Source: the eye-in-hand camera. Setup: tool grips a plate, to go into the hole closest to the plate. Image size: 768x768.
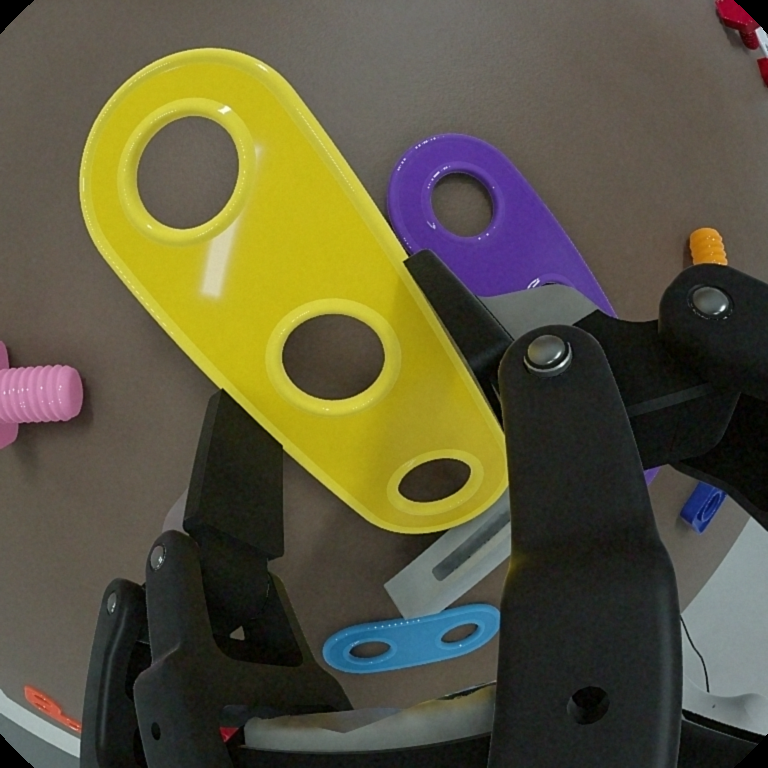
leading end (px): (465, 517)
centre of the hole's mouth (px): (487, 530)
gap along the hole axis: 3 mm
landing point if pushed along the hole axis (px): (468, 518)
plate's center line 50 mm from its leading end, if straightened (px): (392, 490)
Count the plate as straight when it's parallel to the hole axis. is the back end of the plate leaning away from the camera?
yes
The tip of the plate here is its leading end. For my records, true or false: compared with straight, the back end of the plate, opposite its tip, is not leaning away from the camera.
False
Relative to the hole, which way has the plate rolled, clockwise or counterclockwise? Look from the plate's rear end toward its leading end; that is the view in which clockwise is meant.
clockwise
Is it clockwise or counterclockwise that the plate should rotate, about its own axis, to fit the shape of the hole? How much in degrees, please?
counterclockwise, 16 deg
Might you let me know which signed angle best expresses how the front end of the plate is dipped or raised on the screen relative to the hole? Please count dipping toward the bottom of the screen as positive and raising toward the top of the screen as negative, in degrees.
+16°
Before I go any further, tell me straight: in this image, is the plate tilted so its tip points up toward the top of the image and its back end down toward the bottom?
No
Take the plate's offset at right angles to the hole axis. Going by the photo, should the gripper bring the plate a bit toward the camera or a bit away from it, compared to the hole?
A bit toward the camera, 9 mm.
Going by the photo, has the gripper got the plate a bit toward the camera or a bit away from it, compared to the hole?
A bit away from the camera, 9 mm.
